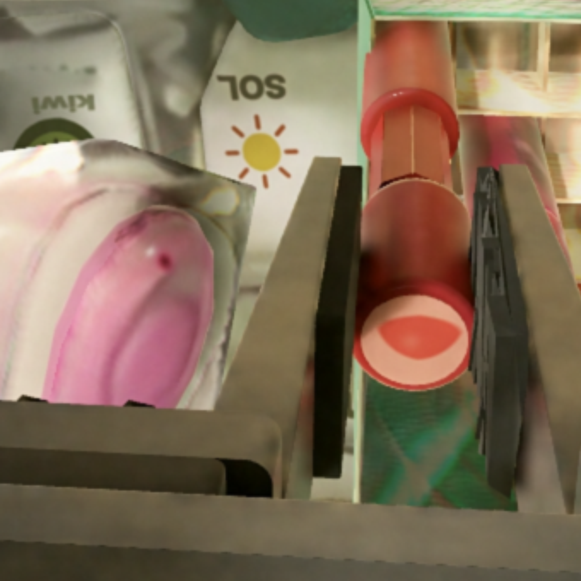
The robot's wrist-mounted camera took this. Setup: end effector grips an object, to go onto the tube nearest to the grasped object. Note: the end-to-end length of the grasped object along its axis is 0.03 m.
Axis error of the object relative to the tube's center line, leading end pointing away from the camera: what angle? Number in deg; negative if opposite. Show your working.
Leading end at (414, 227)
30 mm back along its center line: (414, 339)
If it were straight, that would be at (417, 342)
The difference has a component of 2.1 px closer to the camera
At about 6.47 px/mm, that's 2.1 / 6.47 = 0.3 mm
Its tail end leans asin(0.3 / 30) = 1° that way, so its leading end points farther from the camera
So: 1
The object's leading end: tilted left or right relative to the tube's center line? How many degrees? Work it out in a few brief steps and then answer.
Leading end at (414, 227)
30 mm back along its center line: (414, 339)
If it were straight, that would be at (417, 342)
The difference has a component of 3.2 px left
At about 7.79 px/mm, that's 3.2 / 7.79 = 0.4 mm
Its tail end leans asin(0.4 / 30) = 1° that way, so its leading end points right
So: 1° right
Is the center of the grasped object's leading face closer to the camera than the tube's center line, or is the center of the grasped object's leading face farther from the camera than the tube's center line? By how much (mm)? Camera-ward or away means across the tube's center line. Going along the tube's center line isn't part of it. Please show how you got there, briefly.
Leading end at (414, 227), tube at (411, 210)
Gap along the axis ≈ 1.2 mm
Pushed straight on, it lands at (414, 223)
Its miss has a component of 13.1 px farther from the camera
Scale that way ≈ 5.81 px/mm
Offset = 13.1 / 5.81 = 2.3 mm
So: 2.3 mm farther
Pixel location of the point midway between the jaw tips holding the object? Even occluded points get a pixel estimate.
(417, 230)
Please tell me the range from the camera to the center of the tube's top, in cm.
18.5 cm
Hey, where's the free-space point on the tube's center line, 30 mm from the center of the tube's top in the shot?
(413, 322)
